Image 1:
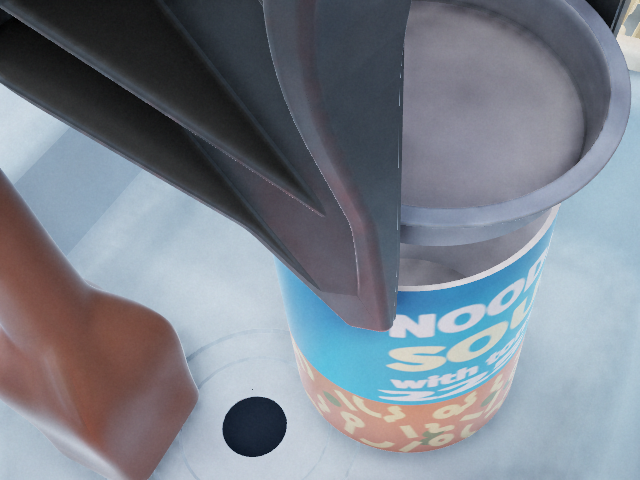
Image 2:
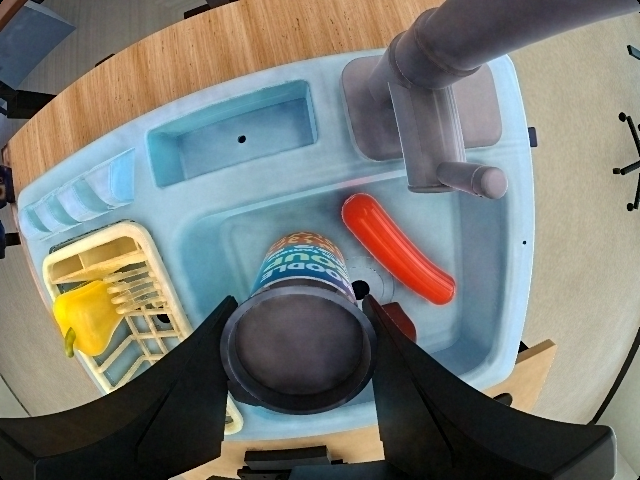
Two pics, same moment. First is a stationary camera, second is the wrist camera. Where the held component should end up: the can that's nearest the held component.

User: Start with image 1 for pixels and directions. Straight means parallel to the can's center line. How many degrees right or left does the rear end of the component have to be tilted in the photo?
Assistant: 5° left.
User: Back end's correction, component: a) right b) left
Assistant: b
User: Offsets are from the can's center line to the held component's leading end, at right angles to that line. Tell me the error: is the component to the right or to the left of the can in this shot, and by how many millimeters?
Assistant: To the right, 3.0 millimeters
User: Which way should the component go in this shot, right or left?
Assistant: It should go left.
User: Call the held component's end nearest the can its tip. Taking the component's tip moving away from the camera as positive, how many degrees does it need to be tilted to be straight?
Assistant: -4°
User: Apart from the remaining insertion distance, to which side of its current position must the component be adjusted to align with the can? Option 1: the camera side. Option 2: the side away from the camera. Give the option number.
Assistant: 2
